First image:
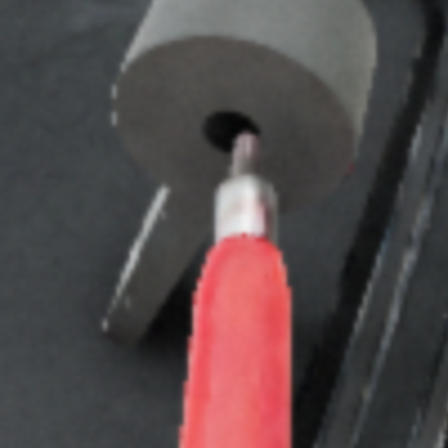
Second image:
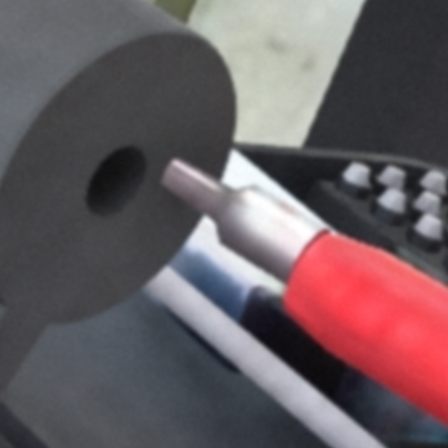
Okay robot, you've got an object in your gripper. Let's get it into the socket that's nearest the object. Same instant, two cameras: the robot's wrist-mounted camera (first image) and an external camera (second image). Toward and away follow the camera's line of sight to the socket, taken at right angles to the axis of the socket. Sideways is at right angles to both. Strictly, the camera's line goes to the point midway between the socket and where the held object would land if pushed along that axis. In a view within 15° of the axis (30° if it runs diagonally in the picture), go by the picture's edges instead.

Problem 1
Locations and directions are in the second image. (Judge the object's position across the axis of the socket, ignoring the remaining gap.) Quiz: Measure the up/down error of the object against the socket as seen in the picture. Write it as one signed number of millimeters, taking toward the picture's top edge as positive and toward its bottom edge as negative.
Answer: +4 mm
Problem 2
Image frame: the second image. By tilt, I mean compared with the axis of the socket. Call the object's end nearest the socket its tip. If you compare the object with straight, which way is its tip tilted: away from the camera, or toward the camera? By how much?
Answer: Toward the camera, 10 degrees
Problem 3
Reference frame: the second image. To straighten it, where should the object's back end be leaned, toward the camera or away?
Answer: It should be leaned toward the camera.
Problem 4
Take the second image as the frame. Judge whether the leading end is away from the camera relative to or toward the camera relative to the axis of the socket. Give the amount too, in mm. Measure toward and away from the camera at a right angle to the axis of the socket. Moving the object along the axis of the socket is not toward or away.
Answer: away, 1 mm
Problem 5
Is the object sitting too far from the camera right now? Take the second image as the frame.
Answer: Yes
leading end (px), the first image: [248, 141]
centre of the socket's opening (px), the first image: [231, 133]
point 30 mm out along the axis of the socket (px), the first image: [168, 325]
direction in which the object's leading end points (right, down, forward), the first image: [0.04, -0.75, 0.66]
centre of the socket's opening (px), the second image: [116, 181]
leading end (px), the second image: [171, 172]
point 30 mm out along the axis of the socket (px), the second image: [338, 340]
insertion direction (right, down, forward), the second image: [-0.70, -0.48, 0.52]
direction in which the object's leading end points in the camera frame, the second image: [-0.80, -0.48, 0.36]
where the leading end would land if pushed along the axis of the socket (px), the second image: [146, 155]
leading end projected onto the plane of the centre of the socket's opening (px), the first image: [254, 121]
